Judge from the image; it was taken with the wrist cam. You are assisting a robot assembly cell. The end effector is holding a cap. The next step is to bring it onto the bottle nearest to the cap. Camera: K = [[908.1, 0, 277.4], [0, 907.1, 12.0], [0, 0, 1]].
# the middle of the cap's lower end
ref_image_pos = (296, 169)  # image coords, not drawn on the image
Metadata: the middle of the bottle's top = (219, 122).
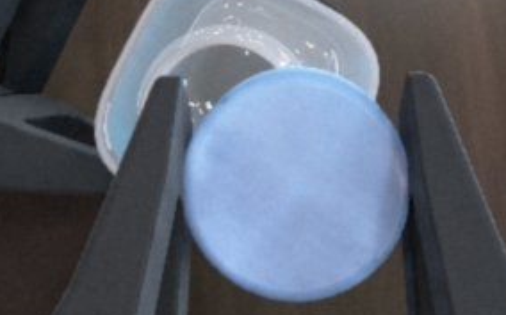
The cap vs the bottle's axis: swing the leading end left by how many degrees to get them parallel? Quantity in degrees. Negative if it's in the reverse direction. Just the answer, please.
1.1

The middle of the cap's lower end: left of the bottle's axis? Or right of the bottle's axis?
right

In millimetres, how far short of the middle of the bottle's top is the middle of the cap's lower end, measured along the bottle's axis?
Can't tell exactly from nearly end-on: about 0 to 16 mm. A side view would settle it.
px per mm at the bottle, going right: 6.2

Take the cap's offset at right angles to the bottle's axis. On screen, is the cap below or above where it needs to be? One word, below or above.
below
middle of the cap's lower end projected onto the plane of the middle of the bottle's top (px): (295, 158)
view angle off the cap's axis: 8.9°
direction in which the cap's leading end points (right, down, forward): [0.03, 0.02, 1.00]
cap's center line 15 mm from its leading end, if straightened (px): (297, 187)
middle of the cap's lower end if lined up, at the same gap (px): (213, 130)
